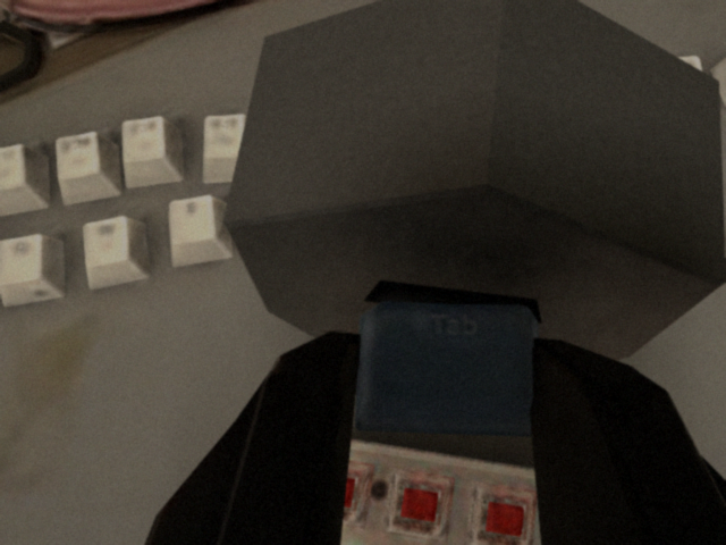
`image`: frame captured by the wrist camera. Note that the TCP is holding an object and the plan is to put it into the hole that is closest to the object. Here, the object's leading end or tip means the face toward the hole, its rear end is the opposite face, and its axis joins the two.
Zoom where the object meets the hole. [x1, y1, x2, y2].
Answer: [280, 150, 640, 510]
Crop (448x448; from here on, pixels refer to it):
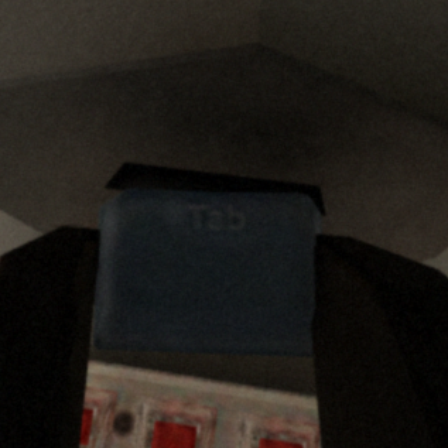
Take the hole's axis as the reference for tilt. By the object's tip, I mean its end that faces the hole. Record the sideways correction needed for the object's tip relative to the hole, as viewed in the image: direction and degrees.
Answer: Right, 6°
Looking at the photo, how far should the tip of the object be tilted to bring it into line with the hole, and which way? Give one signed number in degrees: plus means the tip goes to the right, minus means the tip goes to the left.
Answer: 6°
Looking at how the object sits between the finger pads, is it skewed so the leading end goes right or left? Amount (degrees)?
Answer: 2° left
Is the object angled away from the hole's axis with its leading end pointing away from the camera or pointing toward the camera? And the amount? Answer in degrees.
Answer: 0°
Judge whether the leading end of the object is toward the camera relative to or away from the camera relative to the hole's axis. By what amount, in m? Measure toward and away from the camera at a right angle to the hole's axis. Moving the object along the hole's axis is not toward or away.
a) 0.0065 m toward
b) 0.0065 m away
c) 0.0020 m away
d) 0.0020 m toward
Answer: a
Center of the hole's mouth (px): (217, 188)
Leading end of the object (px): (212, 196)
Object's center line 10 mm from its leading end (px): (213, 277)
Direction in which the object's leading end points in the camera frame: [0.04, -0.93, 0.36]
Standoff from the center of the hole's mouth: 0.0032 m
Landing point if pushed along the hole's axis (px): (215, 171)
